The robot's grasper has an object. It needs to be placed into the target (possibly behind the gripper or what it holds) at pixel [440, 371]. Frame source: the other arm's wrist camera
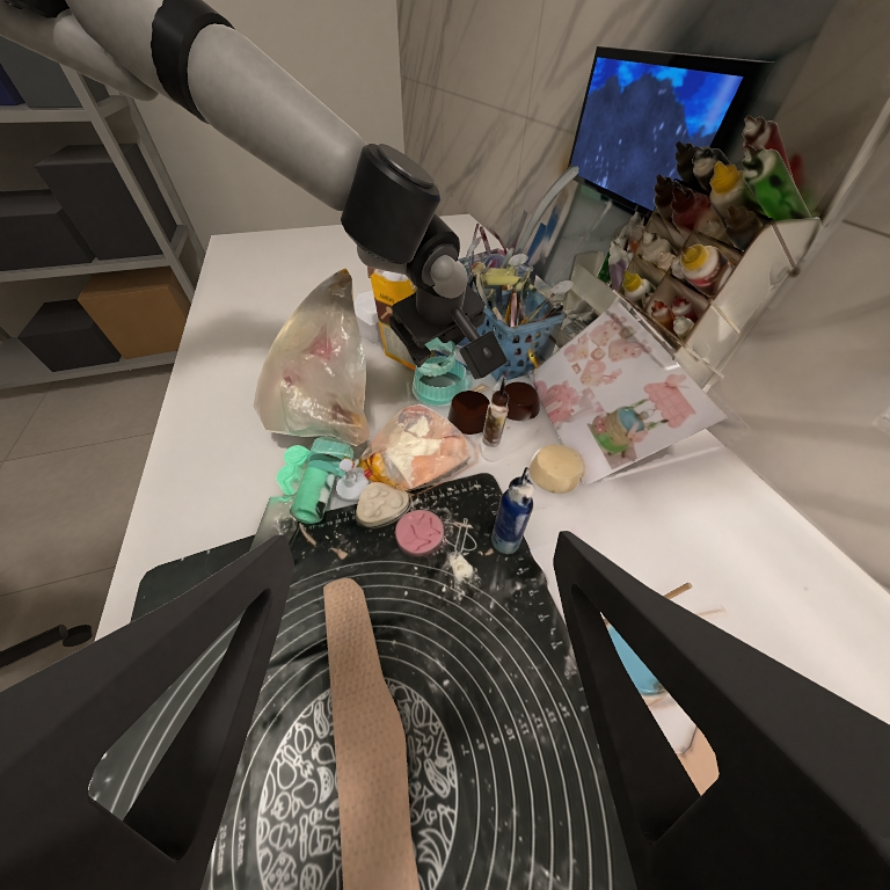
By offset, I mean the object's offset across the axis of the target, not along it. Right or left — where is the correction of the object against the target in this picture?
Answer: Right
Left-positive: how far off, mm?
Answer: 7.2 mm
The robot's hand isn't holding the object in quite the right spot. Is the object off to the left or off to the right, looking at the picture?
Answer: It's off to the left.
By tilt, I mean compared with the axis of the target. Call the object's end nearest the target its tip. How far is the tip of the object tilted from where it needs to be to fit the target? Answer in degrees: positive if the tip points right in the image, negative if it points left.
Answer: +9.0°
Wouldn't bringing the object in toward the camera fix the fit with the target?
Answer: Yes
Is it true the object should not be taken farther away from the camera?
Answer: Yes
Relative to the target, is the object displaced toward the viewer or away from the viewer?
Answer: Away from the viewer
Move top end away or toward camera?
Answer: away
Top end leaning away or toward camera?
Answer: toward
